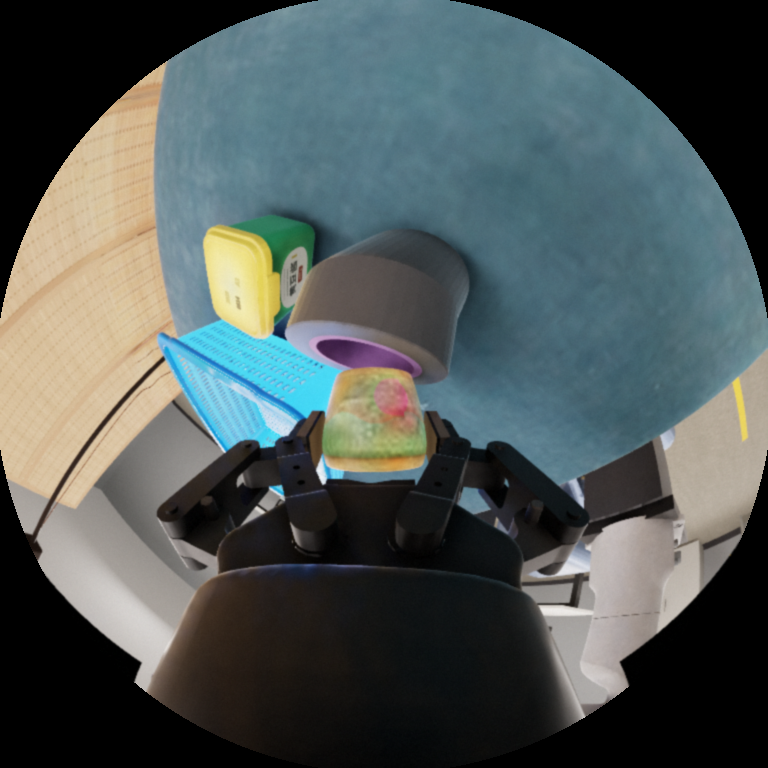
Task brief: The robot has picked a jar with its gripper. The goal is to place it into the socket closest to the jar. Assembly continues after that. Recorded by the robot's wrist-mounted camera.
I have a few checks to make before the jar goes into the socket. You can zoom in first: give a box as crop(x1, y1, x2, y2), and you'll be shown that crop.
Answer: crop(240, 270, 460, 490)
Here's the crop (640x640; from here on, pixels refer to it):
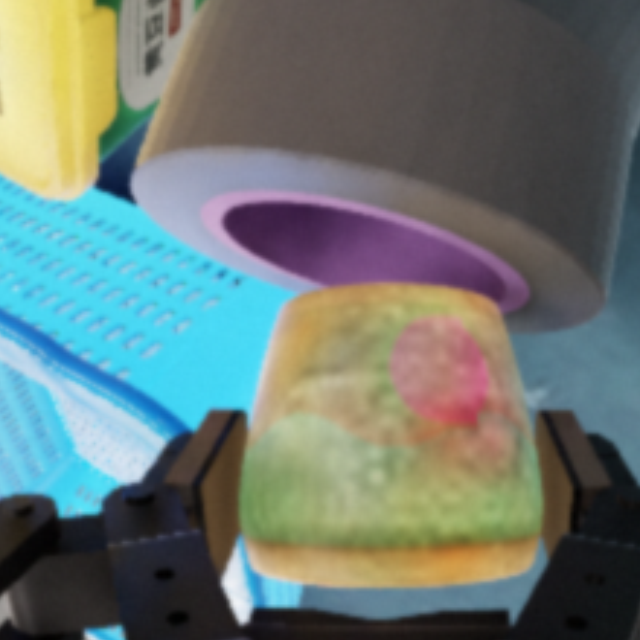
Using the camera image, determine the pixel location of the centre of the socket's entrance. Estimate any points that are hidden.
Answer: x=362, y=262
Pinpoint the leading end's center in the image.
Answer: x=389, y=307
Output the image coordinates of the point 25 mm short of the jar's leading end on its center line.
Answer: x=390, y=429
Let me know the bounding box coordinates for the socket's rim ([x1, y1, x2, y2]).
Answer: [221, 201, 506, 309]
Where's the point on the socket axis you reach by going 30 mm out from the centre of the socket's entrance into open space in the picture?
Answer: x=325, y=404
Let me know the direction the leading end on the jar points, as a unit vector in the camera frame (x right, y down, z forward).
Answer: [-0.01, -0.98, 0.18]
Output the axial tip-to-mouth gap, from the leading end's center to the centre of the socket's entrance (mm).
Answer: 7
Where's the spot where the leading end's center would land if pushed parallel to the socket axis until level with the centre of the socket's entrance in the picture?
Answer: x=397, y=273
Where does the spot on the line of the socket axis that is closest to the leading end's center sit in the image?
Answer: x=353, y=296
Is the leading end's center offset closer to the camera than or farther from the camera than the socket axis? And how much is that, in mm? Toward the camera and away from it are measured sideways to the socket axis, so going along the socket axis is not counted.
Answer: Unclear from this view: somewhere between 2 mm closer and 8 mm farther. A closer look or another angle would help.
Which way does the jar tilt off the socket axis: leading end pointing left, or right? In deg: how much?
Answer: 14.2° left
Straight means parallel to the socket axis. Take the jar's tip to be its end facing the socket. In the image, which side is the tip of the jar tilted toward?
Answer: Left
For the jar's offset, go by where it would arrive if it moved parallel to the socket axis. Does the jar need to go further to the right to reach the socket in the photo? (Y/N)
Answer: N
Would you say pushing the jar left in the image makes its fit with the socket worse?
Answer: No
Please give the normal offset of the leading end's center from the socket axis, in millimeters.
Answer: 8
